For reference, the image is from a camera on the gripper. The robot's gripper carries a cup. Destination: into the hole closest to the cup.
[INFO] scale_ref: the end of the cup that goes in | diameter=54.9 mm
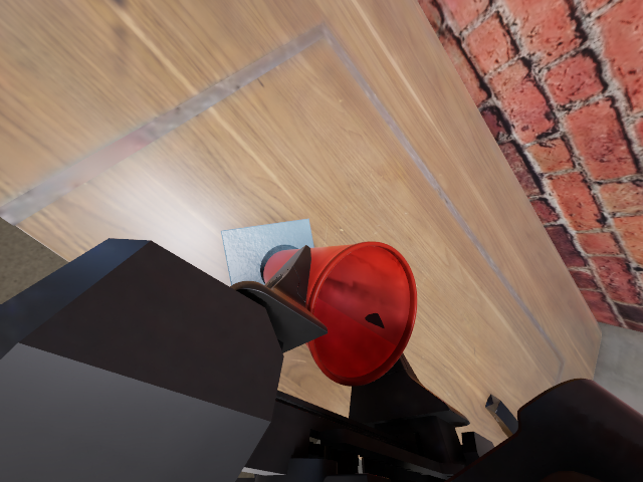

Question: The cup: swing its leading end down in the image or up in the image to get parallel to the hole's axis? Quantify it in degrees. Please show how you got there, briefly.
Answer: Leading end at x=286, y=272
50 mm back along its center line: x=304, y=280
If it were straight, that would be at x=299, y=277
The difference has a component of 3.8 px down in the image
At about 1.12 px/mm, that's 3.8 / 1.12 = 3.4 mm
Its tail end leans asin(3.4 / 50) = 4° that way, so its leading end points up in the image
Answer: 4° down

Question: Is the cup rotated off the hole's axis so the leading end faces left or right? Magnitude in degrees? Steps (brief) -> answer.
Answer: Leading end at x=286, y=272
50 mm back along its center line: x=304, y=280
If it were straight, that would be at x=299, y=277
The difference has a component of 5.6 px right
At about 1.06 px/mm, that's 5.6 / 1.06 = 5.3 mm
Its tail end leans asin(5.3 / 50) = 6° that way, so its leading end points left
Answer: 6° left

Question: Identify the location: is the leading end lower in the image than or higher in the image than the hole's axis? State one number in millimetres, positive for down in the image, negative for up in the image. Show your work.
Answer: Leading end at x=286, y=272, hole at x=285, y=268
Gap along the axis ≈ 10.0 mm
Pushed straight in, it lands at x=284, y=271
Its miss has a component of 2.9 px down in the image
Scale that way ≈ 0.85 px/mm
Offset = 2.9 / 0.85 = 3.4 mm
Answer: 3.4
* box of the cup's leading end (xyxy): [263, 249, 306, 294]
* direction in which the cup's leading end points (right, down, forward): [-0.49, -0.01, 0.87]
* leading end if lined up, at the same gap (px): x=287, y=269
